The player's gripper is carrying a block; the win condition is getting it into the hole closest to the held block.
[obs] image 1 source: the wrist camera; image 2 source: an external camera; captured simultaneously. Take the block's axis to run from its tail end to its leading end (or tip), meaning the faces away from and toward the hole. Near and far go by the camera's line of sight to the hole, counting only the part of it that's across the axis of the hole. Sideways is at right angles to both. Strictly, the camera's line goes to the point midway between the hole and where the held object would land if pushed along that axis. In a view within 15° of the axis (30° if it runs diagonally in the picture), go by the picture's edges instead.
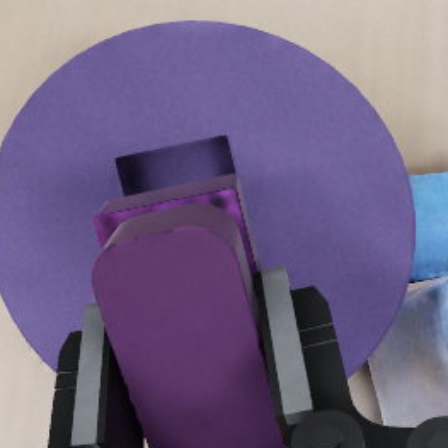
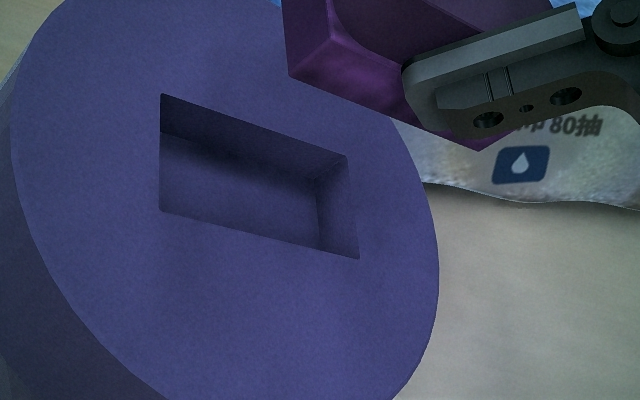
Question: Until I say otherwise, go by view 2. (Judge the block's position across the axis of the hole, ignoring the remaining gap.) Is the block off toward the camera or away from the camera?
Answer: away from the camera

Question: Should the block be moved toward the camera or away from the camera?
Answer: toward the camera

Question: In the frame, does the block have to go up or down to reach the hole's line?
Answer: It has to go down in the frame.

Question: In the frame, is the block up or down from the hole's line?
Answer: It's up from the line in the frame.
